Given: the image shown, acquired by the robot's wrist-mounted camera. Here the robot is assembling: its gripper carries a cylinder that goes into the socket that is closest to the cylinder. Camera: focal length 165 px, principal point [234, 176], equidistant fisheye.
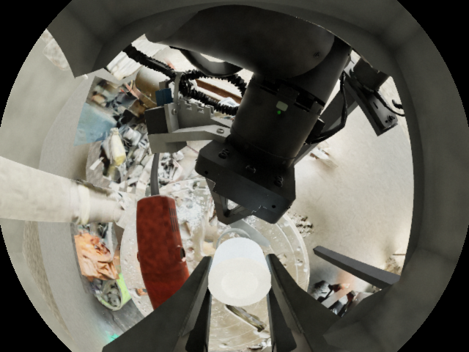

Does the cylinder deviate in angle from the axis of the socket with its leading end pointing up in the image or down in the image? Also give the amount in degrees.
up, 11.2 degrees

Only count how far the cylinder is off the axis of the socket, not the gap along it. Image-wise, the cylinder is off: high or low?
High
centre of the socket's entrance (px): [234, 248]
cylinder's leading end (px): [239, 258]
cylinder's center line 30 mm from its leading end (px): [239, 283]
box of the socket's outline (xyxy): [217, 232, 250, 263]
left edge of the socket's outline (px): [217, 247]
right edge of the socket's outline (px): [250, 248]
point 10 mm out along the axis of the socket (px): [233, 250]
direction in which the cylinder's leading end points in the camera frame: [0.01, 0.01, 1.00]
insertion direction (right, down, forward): [0.03, 0.21, 0.98]
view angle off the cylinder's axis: 28.0 degrees
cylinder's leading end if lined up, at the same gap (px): [231, 266]
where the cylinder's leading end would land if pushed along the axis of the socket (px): [239, 242]
